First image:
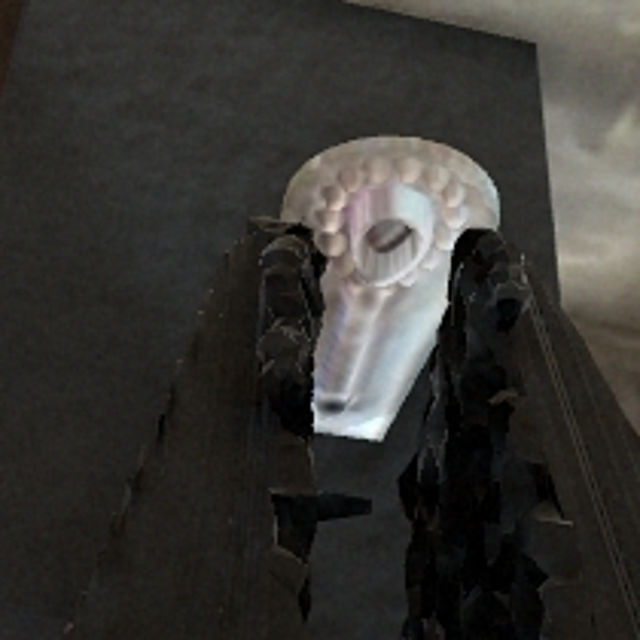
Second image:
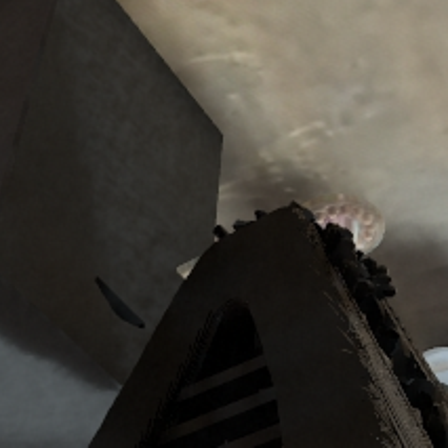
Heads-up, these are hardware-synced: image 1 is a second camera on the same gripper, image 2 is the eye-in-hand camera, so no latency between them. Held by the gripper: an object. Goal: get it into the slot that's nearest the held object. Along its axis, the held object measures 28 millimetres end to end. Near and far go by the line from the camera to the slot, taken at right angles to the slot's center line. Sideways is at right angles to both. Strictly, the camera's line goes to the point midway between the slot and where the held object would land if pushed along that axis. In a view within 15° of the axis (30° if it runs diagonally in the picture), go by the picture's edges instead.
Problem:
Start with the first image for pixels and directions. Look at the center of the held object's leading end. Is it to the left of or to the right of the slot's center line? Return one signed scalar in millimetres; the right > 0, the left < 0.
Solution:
-0.7

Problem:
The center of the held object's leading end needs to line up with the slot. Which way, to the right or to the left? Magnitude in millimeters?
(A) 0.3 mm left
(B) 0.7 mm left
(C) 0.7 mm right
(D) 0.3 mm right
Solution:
C

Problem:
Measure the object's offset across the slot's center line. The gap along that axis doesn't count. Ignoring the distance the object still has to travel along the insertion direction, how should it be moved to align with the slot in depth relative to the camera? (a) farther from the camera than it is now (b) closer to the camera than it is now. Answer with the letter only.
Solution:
a

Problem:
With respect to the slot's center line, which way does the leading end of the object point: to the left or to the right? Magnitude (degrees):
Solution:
right, 4 degrees
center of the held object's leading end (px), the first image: (318, 427)
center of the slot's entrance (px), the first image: (290, 504)
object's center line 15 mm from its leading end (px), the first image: (365, 292)
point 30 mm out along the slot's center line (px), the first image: (416, 260)
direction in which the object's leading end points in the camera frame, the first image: [-0.16, 0.68, 0.71]
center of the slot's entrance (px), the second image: (119, 308)
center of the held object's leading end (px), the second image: (195, 286)
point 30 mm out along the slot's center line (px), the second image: (311, 245)
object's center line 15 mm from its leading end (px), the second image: (290, 248)
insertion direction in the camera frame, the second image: [-0.88, 0.34, 0.34]
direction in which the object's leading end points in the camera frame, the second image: [-0.84, 0.40, 0.38]
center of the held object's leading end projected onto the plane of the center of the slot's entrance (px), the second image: (112, 313)
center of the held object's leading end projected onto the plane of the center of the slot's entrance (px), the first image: (269, 523)
